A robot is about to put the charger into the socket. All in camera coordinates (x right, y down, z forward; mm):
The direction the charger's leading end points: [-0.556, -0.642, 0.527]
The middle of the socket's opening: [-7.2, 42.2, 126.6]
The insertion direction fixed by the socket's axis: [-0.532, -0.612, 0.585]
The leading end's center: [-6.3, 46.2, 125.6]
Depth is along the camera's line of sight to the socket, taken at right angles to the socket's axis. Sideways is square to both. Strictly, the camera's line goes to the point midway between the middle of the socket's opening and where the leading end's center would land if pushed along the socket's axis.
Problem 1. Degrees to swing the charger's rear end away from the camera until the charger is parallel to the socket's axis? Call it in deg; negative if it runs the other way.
-3.8

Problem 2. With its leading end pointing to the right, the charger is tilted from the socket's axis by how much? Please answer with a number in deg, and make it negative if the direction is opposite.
-1.0

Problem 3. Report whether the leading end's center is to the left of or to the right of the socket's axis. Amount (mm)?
2 mm left

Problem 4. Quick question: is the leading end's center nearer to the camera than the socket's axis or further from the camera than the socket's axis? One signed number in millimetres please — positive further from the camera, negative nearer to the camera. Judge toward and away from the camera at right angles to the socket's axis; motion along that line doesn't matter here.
2
